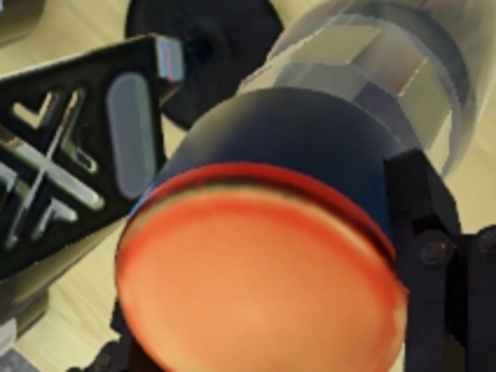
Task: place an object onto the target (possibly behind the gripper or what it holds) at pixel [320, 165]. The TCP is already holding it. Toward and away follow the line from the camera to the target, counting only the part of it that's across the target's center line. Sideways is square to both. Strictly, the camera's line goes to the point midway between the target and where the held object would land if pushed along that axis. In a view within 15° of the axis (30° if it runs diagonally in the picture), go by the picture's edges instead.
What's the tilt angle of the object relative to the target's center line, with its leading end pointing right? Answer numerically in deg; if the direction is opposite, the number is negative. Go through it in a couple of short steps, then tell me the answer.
Leading end at (296, 206)
30 mm back along its center line: (266, 278)
If it were straight, that would be at (247, 269)
The difference has a component of 20.4 px right
At about 4.75 px/mm, that's 20.4 / 4.75 = 4.3 mm
Its back end leans asin(4.3 / 30) = 8° that way, so its leading end points left
Final answer: -8
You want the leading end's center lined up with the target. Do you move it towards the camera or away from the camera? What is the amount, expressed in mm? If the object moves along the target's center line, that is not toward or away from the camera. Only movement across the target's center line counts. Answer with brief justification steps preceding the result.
Leading end at (296, 206), target at (320, 165)
Gap along the axis ≈ 11.3 mm
Pushed straight on, it lands at (311, 187)
Its miss has a component of 22.7 px away from the camera
Scale that way ≈ 3.35 px/mm
Offset = 22.7 / 3.35 = 6.8 mm
Final answer: Towards, 6.8 mm
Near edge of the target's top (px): (385, 81)
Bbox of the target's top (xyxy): [220, 56, 430, 260]
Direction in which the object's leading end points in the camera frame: [0.20, -0.51, 0.84]
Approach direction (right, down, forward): [0.34, -0.45, 0.83]
